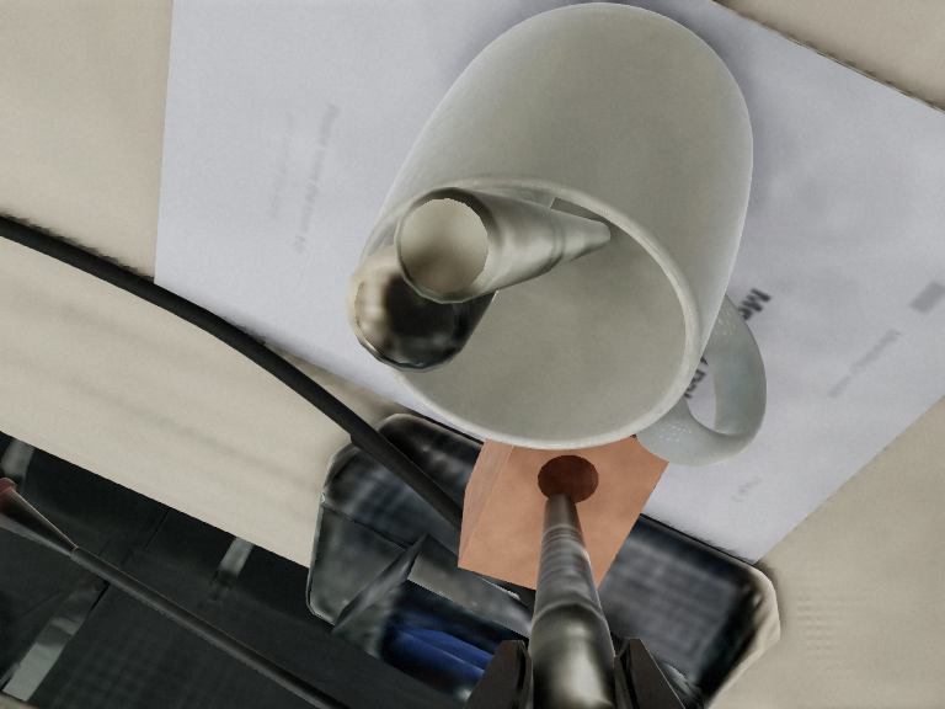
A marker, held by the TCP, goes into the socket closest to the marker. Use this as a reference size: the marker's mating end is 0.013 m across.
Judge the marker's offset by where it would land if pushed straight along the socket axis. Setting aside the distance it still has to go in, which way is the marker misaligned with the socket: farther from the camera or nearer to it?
Farther
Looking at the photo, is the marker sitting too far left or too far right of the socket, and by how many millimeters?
Too far left, 3.0 mm
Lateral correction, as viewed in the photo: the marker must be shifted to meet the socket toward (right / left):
Right
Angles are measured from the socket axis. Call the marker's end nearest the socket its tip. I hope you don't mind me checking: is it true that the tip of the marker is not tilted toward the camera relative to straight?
Yes
